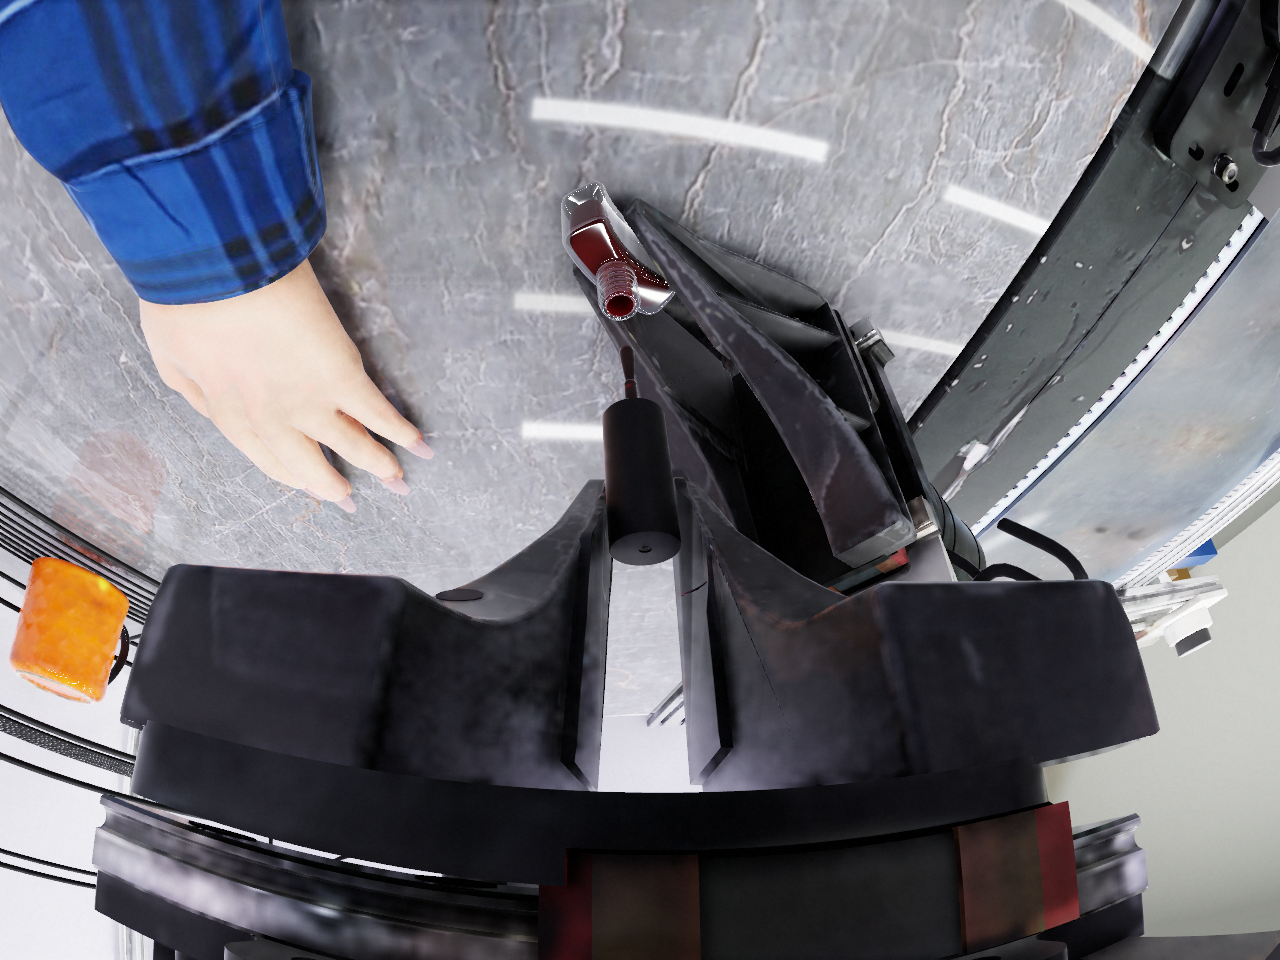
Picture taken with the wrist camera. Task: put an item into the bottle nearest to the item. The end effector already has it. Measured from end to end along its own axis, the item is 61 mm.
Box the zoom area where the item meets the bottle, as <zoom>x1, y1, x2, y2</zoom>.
<zoom>530, 270, 730, 470</zoom>
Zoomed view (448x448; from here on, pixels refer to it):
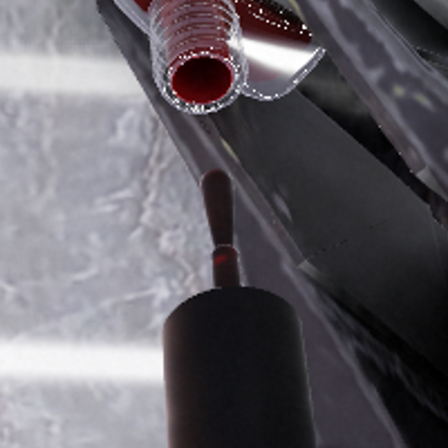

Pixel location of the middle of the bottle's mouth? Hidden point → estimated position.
(202, 80)

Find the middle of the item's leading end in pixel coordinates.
(216, 177)

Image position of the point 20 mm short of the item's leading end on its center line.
(227, 299)

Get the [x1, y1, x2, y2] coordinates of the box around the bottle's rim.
[172, 57, 231, 103]

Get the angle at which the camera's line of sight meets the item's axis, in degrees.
42

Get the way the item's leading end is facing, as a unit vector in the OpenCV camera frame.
[-0.08, -0.81, 0.58]

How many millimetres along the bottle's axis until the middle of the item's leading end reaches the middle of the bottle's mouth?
14.3 mm

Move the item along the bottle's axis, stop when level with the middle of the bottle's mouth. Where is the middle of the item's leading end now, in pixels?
(207, 101)

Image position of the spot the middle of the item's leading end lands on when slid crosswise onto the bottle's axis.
(209, 156)

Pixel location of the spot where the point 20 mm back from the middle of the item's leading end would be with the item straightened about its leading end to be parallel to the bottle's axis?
(229, 300)

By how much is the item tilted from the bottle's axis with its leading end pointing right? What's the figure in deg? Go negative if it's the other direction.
1

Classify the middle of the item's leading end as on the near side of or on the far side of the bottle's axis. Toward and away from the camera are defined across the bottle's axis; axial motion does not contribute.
far side

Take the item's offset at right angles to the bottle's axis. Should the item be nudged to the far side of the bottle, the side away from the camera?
No

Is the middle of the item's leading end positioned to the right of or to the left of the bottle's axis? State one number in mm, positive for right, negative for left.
0.5

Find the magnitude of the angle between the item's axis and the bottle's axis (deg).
1
